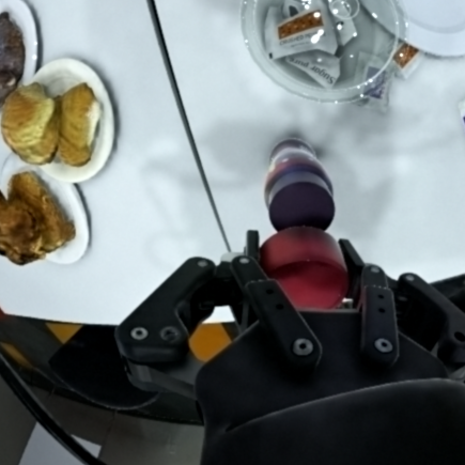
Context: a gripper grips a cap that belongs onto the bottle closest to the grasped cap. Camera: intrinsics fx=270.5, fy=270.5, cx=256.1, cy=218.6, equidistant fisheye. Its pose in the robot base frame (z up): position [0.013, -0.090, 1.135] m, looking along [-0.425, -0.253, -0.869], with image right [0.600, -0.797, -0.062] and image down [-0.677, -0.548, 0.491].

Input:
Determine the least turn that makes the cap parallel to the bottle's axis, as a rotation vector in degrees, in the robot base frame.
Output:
[-3, 3, 0]
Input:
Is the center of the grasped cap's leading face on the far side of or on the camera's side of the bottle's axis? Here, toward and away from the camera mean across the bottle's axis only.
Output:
far side
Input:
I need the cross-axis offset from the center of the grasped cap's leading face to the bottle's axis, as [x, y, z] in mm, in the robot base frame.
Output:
[18.9, 12.0, 0.0]
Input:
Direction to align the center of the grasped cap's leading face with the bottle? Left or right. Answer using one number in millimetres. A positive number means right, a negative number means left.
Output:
+6.2
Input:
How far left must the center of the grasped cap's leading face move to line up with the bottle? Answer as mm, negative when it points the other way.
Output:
-6.2
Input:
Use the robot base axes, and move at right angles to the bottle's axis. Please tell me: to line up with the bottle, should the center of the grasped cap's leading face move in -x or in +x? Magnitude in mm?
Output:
+x, 18.9 mm
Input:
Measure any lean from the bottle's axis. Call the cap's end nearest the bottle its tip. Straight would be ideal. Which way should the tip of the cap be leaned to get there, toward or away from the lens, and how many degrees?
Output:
Away from the lens, 4°
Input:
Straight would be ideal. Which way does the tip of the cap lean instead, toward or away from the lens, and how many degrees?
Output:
Toward the lens, 4°
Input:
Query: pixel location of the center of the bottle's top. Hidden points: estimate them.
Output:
[302, 212]
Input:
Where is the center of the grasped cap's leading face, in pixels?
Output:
[298, 260]
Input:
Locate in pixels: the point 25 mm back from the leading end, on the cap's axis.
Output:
[301, 291]
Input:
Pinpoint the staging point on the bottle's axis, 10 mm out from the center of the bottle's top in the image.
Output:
[303, 220]
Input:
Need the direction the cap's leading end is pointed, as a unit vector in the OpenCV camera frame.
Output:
[0.05, -0.55, 0.84]
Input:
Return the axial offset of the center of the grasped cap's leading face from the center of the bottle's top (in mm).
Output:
19.7 mm
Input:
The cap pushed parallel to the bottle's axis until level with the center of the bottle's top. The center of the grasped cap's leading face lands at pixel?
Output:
[296, 242]
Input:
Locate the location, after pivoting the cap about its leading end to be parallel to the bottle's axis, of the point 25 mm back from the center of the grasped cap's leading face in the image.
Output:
[301, 289]
